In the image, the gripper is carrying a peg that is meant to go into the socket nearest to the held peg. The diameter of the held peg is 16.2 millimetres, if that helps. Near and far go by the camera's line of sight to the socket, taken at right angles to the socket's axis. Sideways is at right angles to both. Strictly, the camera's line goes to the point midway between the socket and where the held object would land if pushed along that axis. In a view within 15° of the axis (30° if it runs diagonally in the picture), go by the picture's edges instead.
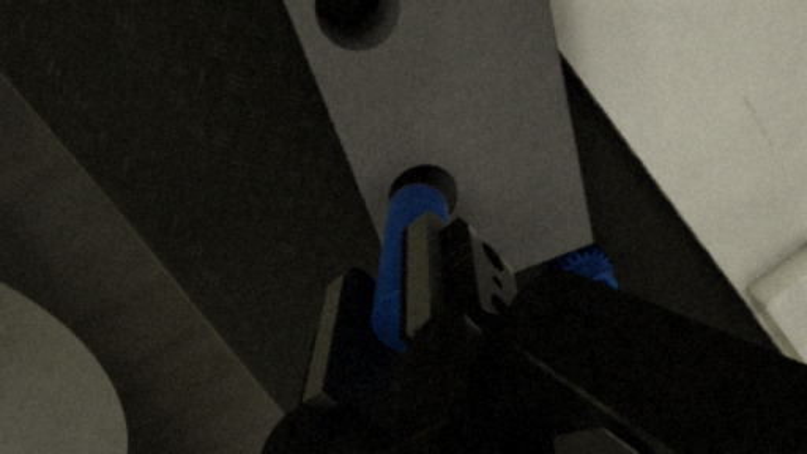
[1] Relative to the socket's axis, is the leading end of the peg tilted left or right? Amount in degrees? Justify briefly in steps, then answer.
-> Leading end at (418, 209)
10 mm back along its center line: (417, 227)
If it were straight, that would be at (426, 227)
The difference has a component of 8.3 px left
At about 3.93 px/mm, that's 8.3 / 3.93 = 2.1 mm
Its back end leans asin(2.1 / 10) = 12° that way, so its leading end points right
=> 12° right
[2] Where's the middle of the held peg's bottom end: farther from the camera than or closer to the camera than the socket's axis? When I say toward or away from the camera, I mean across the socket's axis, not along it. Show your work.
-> Leading end at (418, 209), socket at (423, 197)
Gap along the axis ≈ 10.3 mm
Pushed straight in, it lands at (411, 193)
Its miss has a component of 9.3 px closer to the camera
Scale that way ≈ 3.1 px/mm
Offset = 9.3 / 3.1 = 3.0 mm
=> closer
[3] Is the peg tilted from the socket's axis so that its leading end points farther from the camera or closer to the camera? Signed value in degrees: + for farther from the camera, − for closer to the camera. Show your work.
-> Leading end at (418, 209)
10 mm back along its center line: (417, 227)
If it were straight, that would be at (426, 227)
The difference has a component of 3.1 px closer to the camera
At about 3.35 px/mm, that's 3.1 / 3.35 = 0.9 mm
Its back end leans asin(0.9 / 10) = 5° that way, so its leading end points farther from the camera
=> 5
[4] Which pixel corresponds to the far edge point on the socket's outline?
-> (435, 225)
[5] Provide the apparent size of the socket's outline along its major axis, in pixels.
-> 72
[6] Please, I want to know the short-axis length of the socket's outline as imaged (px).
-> 62
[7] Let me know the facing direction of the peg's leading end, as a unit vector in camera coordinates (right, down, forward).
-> [0.05, -0.48, 0.87]
